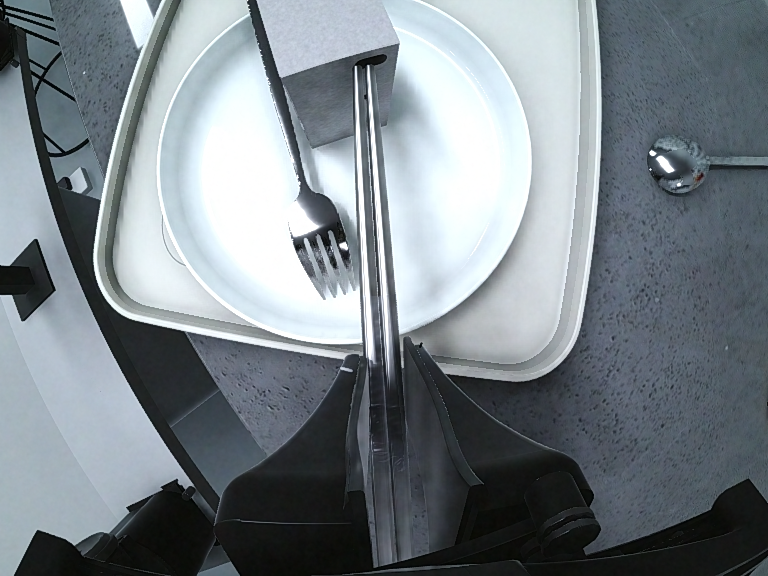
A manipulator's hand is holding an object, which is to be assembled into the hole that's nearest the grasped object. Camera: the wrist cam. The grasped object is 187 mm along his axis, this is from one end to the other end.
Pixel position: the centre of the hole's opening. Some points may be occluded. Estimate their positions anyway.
x=370, y=61

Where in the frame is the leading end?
x=363, y=66

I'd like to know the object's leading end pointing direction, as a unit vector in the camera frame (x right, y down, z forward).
[-0.06, -1.00, -0.06]

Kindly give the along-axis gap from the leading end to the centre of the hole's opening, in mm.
2 mm

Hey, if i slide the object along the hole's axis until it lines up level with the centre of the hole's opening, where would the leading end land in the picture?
x=361, y=62

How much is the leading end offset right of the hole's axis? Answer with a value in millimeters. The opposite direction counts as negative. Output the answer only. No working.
-3

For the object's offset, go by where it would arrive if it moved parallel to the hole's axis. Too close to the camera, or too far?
Too close.

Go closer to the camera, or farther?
Farther.

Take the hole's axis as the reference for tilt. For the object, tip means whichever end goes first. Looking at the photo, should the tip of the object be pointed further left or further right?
It should be pointed further left.

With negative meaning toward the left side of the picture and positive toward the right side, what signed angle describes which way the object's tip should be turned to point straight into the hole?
-15°
